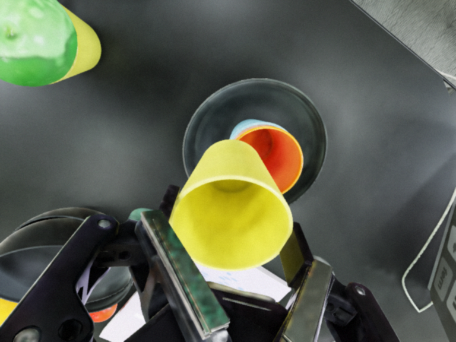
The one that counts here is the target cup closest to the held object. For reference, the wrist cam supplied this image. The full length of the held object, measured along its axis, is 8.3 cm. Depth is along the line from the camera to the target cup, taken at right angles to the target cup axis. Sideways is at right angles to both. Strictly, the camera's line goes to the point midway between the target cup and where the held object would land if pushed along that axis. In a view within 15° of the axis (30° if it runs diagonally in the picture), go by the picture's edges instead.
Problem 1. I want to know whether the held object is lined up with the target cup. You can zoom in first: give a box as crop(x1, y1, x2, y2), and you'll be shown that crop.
crop(110, 50, 370, 310)
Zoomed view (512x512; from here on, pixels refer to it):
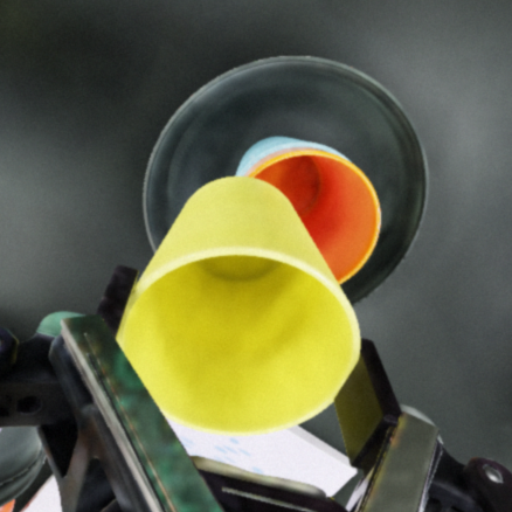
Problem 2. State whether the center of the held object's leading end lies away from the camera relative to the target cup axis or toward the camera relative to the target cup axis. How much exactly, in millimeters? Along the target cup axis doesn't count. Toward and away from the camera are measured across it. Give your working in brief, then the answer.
Leading end at (238, 230), target cup at (304, 227)
Gap along the axis ≈ 17.9 mm
Pushed straight in, it lands at (236, 217)
Its miss has a component of 32.9 px toward the camera
Scale that way ≈ 1.87 px/mm
Offset = 32.9 / 1.87 = 17.6 mm
Answer: toward, 17.6 mm
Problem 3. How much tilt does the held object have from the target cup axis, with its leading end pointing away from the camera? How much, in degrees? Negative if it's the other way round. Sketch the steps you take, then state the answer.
If it were straight, the held object would be seen about 21° from end-on
It's seen about 28° from end-on
Its back end leans 28 - 21 = 7° away from the camera, so its leading end points toward the camera
Answer: -7
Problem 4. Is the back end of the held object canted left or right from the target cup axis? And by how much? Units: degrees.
left, 6°
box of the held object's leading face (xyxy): [179, 175, 297, 279]
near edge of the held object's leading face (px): (216, 178)
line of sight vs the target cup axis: 23°
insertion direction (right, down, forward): [-0.05, -0.37, 0.93]
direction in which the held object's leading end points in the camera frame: [0.01, -0.49, 0.87]
